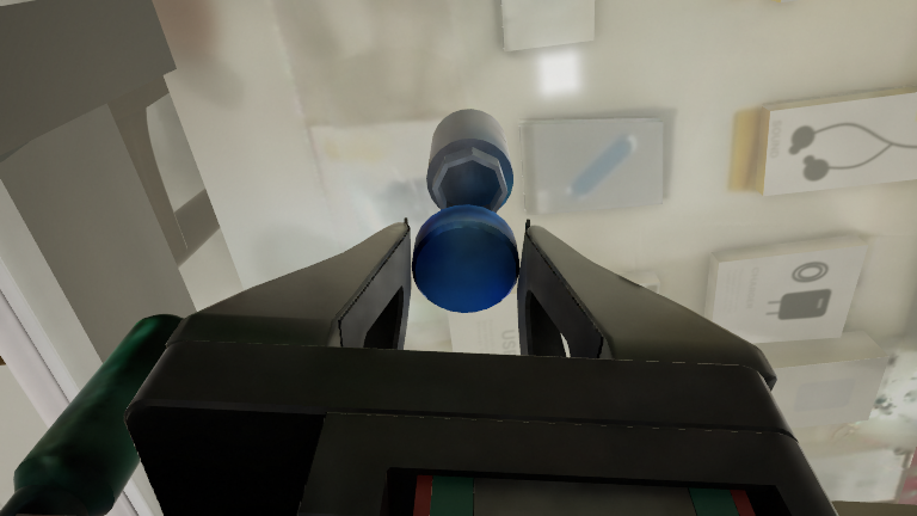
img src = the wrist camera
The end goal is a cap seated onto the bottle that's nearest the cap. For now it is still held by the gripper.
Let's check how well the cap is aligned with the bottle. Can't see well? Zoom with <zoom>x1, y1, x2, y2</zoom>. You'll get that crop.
<zoom>370, 110, 590, 330</zoom>
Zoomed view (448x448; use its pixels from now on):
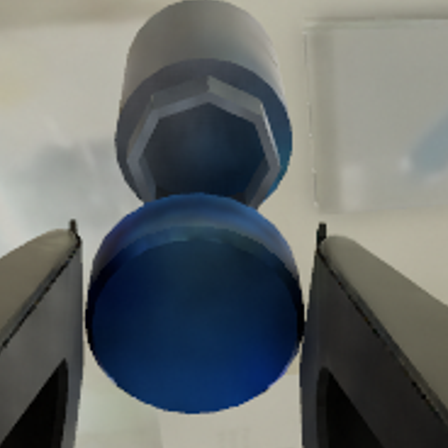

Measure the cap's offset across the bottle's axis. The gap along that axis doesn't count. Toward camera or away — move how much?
8 mm toward the camera.

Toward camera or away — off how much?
8 mm away from the camera.

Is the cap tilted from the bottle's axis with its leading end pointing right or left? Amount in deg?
0 degrees
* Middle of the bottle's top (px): (204, 165)
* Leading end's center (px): (194, 288)
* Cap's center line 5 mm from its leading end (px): (194, 309)
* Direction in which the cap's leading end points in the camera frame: [0.00, -0.51, 0.86]

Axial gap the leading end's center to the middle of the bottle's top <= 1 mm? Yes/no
No
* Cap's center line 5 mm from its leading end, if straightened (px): (194, 308)
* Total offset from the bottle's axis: 8 mm
